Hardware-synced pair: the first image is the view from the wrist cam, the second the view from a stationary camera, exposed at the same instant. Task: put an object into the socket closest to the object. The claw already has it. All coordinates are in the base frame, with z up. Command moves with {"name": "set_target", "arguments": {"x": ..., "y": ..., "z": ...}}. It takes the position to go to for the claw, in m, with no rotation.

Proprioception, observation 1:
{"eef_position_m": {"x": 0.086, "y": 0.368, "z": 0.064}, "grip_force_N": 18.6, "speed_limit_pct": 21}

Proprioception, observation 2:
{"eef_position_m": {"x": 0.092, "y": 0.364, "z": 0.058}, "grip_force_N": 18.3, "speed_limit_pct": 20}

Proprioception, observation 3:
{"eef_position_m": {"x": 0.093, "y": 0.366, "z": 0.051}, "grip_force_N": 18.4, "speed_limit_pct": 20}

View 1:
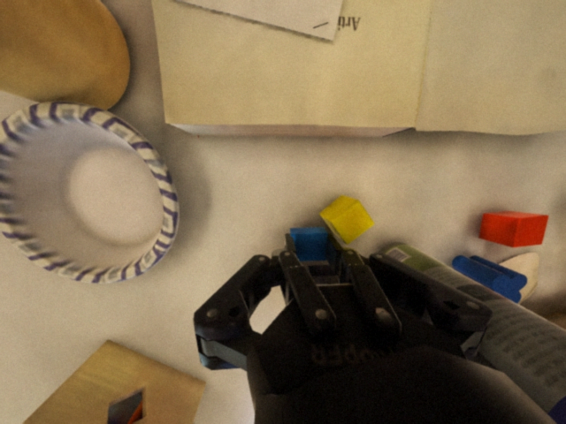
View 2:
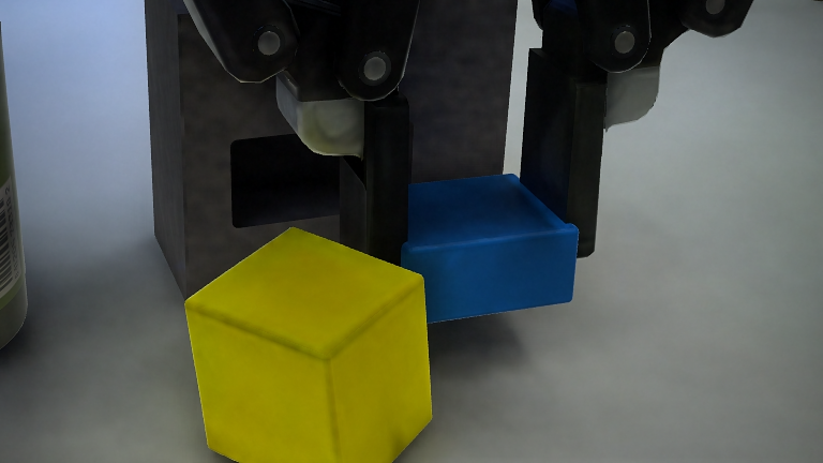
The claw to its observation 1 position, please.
{"name": "set_target", "arguments": {"x": 0.086, "y": 0.368, "z": 0.064}}
